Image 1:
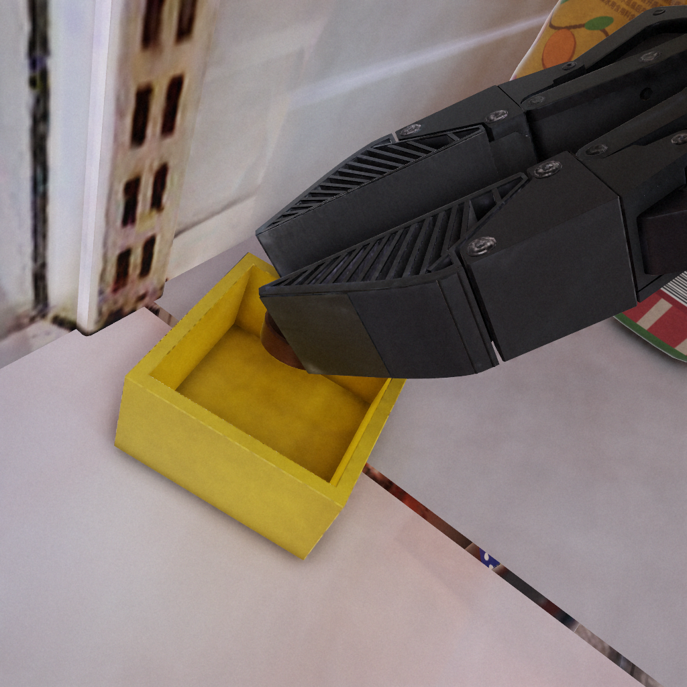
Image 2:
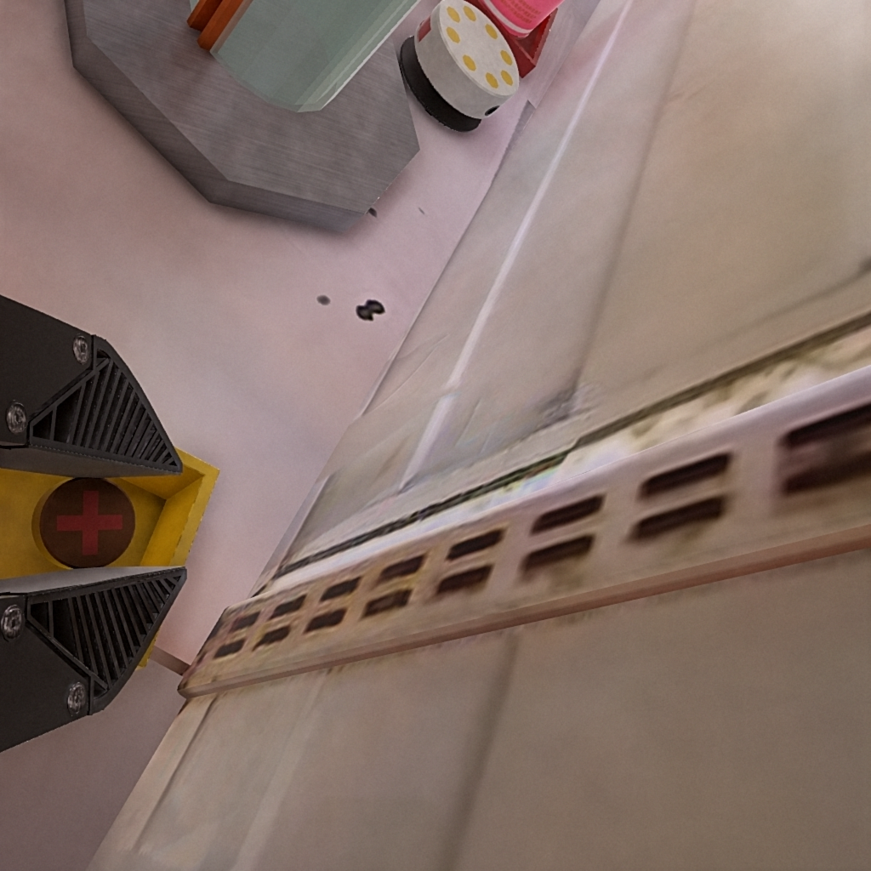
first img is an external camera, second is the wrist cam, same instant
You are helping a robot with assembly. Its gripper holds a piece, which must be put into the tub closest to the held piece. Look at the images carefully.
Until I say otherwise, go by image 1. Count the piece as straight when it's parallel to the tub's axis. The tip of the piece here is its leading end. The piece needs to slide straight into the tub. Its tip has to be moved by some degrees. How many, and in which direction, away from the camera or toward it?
11.6 degrees, away from the camera.
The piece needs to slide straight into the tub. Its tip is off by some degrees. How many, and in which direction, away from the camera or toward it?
11.6 degrees, toward the camera.
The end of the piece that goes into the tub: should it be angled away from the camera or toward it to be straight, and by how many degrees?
Away from the camera, 11.6°
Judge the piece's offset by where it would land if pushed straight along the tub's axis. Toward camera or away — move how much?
3.7 mm toward the camera.
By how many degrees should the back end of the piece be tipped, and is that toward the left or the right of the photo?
5.9°, toward the right.
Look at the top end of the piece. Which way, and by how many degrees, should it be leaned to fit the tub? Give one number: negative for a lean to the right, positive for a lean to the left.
-5.9°
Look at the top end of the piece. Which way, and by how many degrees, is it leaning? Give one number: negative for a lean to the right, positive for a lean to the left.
+5.9°
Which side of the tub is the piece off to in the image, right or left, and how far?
Right, 1.0 mm
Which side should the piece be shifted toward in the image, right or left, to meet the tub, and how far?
Left, 1.0 mm
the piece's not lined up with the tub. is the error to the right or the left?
to the right
